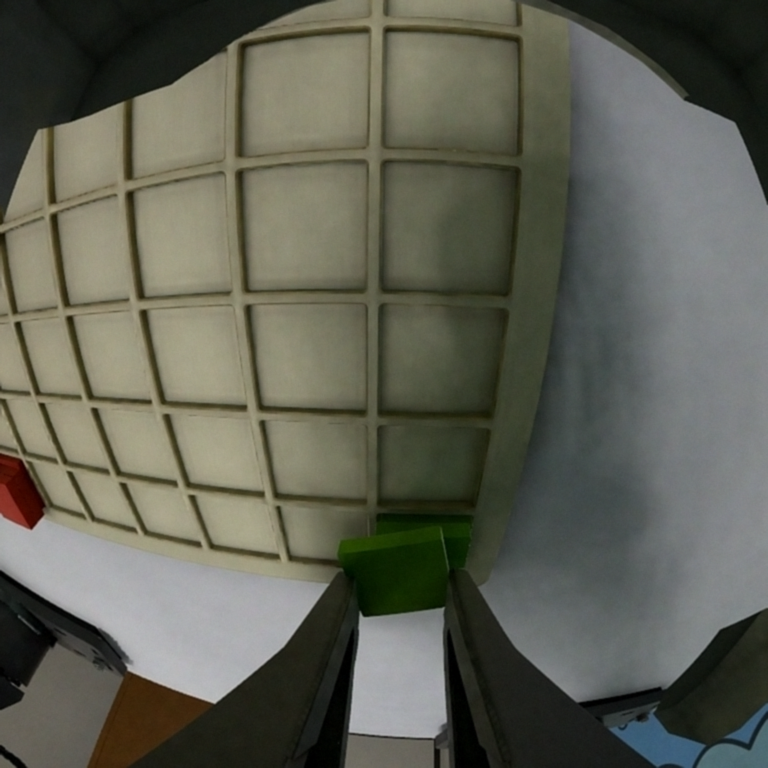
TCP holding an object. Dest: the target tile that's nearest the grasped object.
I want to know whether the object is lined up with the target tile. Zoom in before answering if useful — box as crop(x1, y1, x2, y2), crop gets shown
crop(300, 430, 550, 680)
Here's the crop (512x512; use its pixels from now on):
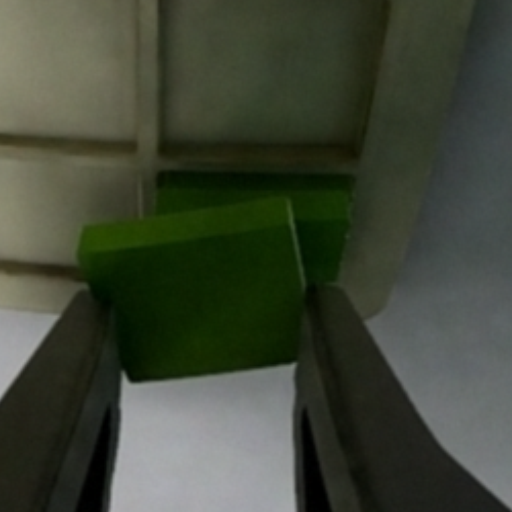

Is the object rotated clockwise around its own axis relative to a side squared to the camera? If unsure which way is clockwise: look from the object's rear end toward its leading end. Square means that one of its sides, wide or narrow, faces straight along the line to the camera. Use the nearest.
no

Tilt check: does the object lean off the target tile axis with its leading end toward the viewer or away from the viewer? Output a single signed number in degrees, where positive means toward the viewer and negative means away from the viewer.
-8.6

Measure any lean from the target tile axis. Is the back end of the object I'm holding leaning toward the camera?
Yes.

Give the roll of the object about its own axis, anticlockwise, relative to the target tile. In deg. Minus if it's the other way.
13.1

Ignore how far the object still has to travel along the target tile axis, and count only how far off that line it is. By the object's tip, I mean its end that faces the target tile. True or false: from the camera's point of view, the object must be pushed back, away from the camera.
True

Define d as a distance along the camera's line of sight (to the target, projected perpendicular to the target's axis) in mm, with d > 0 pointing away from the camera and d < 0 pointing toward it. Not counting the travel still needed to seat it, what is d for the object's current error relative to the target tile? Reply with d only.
-5.9

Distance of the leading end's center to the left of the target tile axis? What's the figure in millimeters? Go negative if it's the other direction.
5.6

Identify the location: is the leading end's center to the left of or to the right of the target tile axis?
left
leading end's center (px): (203, 283)
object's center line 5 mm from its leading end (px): (203, 311)
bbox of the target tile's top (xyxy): [151, 216, 352, 328]
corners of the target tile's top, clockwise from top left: (151, 216), (352, 219), (326, 328), (154, 325)
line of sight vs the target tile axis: 53.1 degrees
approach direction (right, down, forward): [0.05, -0.44, 0.89]
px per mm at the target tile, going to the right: 7.4
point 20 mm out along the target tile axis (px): (248, 405)

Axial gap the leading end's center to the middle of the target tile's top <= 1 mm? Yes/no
no
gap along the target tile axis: 5.3 mm
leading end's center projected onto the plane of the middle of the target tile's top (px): (204, 252)
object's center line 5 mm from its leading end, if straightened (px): (202, 315)
